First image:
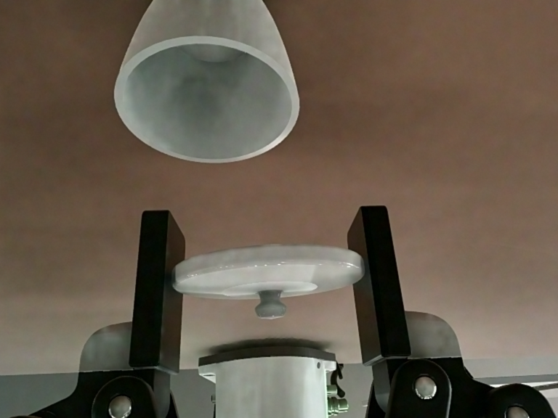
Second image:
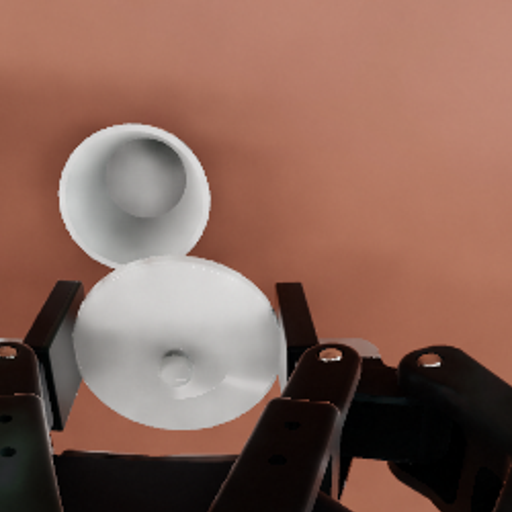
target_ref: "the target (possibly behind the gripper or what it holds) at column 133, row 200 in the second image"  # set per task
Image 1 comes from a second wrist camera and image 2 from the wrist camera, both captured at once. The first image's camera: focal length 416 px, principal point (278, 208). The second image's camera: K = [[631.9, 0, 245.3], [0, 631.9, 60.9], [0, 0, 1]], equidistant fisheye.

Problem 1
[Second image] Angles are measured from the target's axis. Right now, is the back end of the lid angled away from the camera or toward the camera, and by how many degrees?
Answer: Away from the camera, 8 degrees
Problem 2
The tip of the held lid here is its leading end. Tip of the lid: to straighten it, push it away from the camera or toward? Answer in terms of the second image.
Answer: Away
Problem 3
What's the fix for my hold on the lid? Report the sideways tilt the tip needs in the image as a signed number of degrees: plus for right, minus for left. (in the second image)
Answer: 3°
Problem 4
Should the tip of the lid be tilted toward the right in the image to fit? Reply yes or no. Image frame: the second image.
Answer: yes
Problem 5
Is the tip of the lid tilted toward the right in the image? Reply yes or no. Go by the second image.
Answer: no
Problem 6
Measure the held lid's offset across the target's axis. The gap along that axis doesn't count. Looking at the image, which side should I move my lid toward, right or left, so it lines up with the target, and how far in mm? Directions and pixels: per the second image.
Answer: Left, 21.6 mm
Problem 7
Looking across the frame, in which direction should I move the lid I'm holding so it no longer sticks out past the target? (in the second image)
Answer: To the left.
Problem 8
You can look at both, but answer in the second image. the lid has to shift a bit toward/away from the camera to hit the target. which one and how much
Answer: toward, 25.3 mm
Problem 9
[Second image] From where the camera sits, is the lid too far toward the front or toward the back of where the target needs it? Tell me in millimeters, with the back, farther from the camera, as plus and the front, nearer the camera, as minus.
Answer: +25.3 mm
